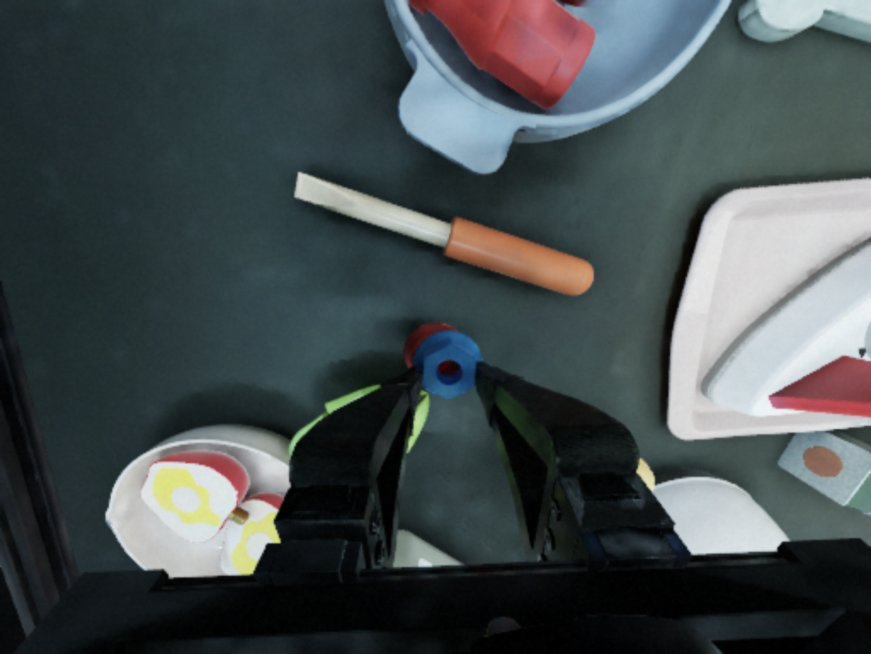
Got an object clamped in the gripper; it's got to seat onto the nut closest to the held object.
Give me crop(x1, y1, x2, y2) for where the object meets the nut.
crop(400, 280, 580, 460)
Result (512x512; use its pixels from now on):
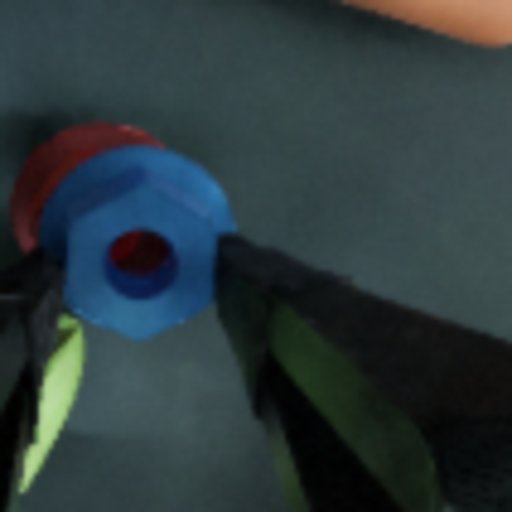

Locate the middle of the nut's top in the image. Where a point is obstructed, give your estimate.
(103, 233)

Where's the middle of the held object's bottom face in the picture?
(136, 237)

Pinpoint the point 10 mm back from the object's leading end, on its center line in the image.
(139, 258)

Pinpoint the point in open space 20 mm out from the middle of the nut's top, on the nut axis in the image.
(110, 283)

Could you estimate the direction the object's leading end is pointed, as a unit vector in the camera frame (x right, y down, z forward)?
[-0.01, -0.22, 0.98]

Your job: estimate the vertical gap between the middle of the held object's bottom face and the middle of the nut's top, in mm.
1.4

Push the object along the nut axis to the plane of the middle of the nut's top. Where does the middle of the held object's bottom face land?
(135, 234)

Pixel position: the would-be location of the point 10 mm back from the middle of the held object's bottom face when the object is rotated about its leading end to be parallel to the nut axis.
(141, 261)

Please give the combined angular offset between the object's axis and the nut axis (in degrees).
4
